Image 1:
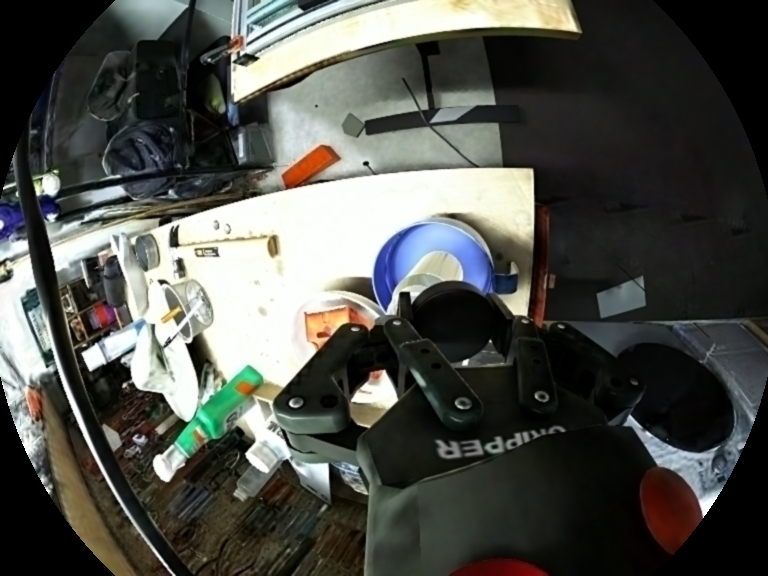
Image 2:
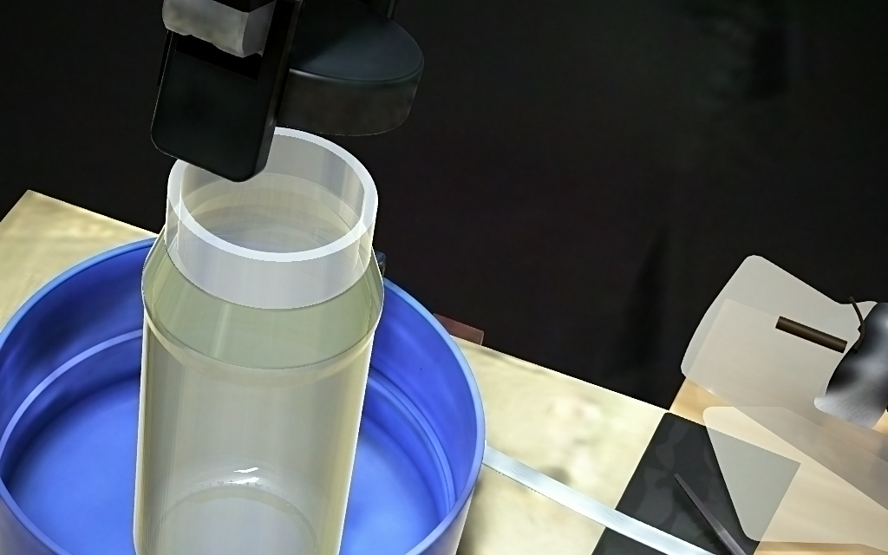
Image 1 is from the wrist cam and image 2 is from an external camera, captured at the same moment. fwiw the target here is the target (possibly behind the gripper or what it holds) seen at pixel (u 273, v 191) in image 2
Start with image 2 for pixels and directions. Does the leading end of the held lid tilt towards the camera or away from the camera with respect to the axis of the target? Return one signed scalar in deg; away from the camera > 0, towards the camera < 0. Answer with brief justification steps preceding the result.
If it were straight, the held lid would be seen about 54° from end-on
It's seen about 68° from end-on
Its rear end leans 68 - 54 = 14° away from the camera, so its leading end points towards the camera
Answer: -14
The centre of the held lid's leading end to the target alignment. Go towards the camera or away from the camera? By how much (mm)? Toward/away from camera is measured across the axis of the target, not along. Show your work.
Image 2: leading end at [288, 75], target at [273, 191]
Image 1: leading end at [449, 319], target at [415, 320]
Let g be the gap along the axis, d the offset away from image 2's camera, and s the offset to the right in image 2
s ≈ 0.5 mm
In image 2 it looks 23.1 mm out along the axis: 0.77 g + 0.64 d = 23.1
In image 1 it looks -9.9 mm out along the axis: 0.51 g - 0.62 d + 0.6 s = -9.9
Solving: g = 9.7 mm, d = 24.4 mm
Answer: Towards, 24.4 mm
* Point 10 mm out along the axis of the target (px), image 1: [411, 328]
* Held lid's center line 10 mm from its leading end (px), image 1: [452, 328]
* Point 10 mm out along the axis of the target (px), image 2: [277, 150]
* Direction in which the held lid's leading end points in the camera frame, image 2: [-0.30, 0.85, 0.44]
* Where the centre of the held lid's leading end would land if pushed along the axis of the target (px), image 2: [284, 113]
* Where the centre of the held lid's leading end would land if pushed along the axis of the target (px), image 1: [451, 312]
